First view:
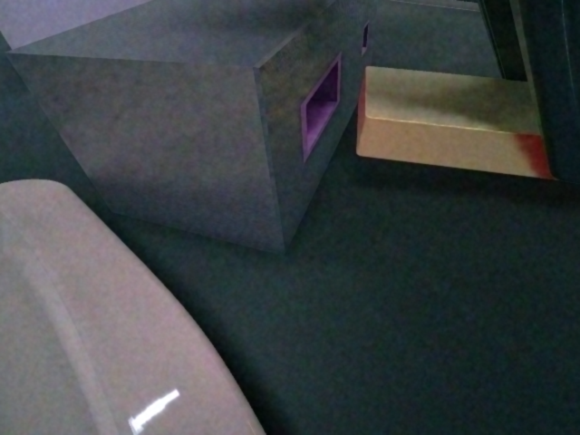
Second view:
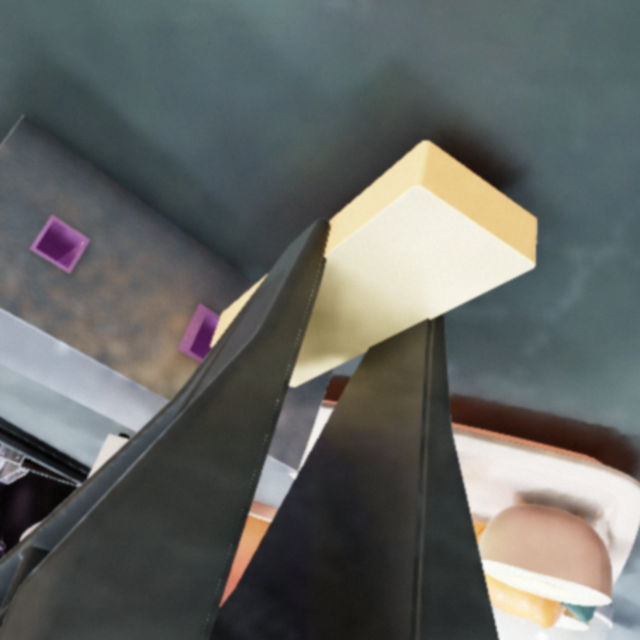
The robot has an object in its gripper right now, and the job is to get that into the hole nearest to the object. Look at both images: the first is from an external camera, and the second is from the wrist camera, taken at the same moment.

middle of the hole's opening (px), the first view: (324, 103)
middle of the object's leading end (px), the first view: (361, 107)
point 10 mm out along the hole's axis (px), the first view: (365, 106)
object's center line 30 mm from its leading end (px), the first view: (495, 122)
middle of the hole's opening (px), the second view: (237, 356)
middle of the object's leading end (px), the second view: (257, 351)
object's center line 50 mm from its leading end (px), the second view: (380, 270)
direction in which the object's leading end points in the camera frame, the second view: [-0.51, 0.34, 0.79]
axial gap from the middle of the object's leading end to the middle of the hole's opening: 0.9 cm
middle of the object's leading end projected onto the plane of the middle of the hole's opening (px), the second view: (237, 355)
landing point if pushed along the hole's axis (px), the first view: (324, 104)

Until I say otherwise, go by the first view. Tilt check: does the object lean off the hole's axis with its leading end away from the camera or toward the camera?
toward

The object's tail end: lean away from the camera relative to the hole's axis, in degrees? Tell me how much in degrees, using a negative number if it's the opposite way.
13

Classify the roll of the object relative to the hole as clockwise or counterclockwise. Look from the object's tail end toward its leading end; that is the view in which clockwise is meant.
counterclockwise

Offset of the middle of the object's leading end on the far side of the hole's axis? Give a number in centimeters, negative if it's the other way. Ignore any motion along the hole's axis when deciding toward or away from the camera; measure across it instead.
0.0

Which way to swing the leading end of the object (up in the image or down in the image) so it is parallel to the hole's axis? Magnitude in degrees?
down, 1°
